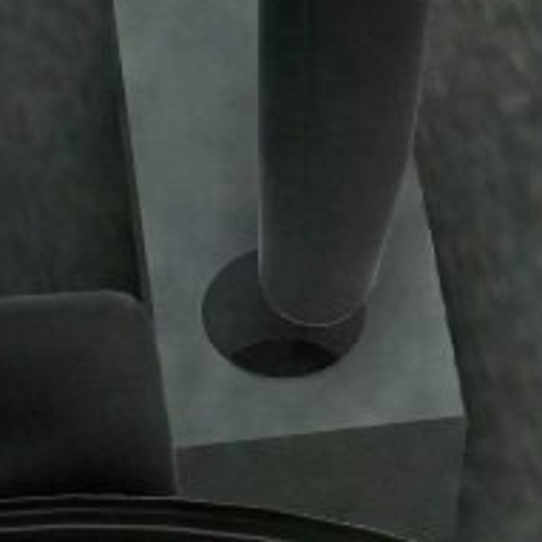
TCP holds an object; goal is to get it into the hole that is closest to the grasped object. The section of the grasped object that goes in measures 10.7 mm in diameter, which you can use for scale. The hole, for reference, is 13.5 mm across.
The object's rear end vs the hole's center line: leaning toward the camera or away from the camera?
Toward
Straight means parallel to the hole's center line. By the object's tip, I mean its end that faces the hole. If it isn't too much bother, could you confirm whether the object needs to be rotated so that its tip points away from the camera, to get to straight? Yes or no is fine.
No
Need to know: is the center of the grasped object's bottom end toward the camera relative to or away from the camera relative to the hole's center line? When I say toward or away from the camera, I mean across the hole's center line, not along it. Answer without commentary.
Away
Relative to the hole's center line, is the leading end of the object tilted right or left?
Left
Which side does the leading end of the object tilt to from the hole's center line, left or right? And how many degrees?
3 degrees left
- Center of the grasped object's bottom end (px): [315, 284]
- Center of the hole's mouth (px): [283, 311]
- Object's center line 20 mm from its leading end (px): [331, 154]
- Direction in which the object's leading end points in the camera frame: [0.01, 0.41, 0.91]
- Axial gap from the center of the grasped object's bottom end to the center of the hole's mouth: 0.26 cm
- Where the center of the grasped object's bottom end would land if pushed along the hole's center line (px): [314, 301]
